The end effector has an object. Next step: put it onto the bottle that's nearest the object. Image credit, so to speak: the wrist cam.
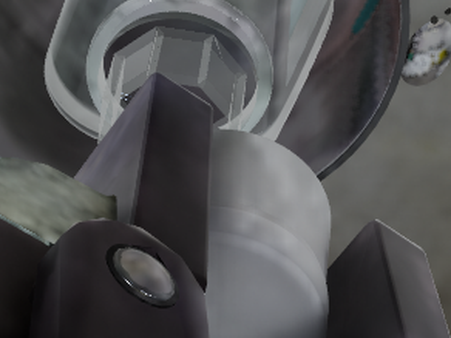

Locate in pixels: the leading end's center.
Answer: (224, 216)
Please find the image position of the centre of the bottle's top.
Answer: (169, 132)
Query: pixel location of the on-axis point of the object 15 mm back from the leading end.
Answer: (210, 307)
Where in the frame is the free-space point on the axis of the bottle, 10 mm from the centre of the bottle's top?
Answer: (160, 179)
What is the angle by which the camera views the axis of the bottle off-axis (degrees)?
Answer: 34°
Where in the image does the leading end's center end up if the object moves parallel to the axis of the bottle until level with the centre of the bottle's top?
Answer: (236, 115)
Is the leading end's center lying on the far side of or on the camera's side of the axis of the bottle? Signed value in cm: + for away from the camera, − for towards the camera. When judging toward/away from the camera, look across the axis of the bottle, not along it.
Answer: -0.39
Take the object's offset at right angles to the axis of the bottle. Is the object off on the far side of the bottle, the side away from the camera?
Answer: No
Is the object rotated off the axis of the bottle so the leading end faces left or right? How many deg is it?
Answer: Right, 1°
